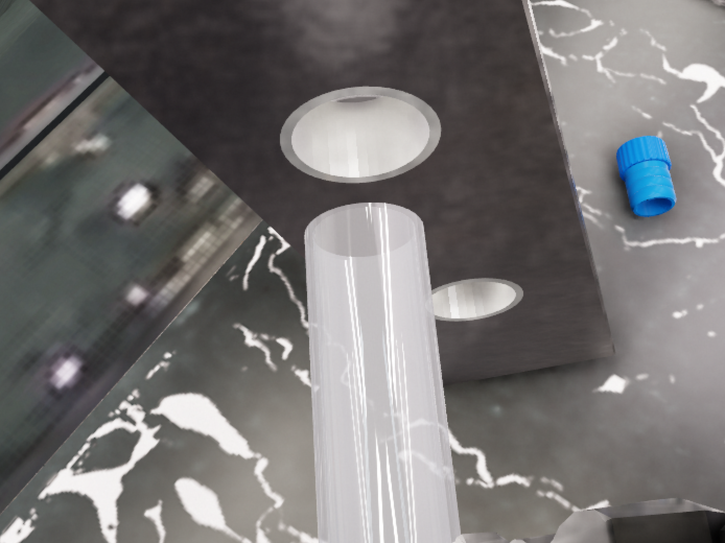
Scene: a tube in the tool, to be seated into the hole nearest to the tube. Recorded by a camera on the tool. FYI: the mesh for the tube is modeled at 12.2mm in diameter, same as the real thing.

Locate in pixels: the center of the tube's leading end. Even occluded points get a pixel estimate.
(364, 233)

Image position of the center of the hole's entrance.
(360, 139)

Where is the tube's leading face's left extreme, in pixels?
(304, 238)

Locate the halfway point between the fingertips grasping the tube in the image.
(388, 511)

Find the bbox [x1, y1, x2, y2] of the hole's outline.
[292, 95, 429, 176]

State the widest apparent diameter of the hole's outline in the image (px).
138

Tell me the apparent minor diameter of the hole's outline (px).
82

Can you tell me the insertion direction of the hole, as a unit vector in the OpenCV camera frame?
[-0.07, -0.89, 0.44]

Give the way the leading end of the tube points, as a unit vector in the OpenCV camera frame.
[-0.07, -0.89, 0.45]

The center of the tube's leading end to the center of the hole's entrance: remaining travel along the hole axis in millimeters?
15 mm

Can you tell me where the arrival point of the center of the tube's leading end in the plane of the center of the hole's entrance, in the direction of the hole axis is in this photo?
(354, 112)

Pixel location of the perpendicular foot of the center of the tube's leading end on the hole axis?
(371, 255)

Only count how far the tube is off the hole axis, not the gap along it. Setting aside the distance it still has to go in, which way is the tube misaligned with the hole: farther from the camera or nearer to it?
Nearer

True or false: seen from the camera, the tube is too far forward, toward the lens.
True

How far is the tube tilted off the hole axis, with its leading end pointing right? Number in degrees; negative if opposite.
0

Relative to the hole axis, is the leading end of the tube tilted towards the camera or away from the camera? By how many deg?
0°
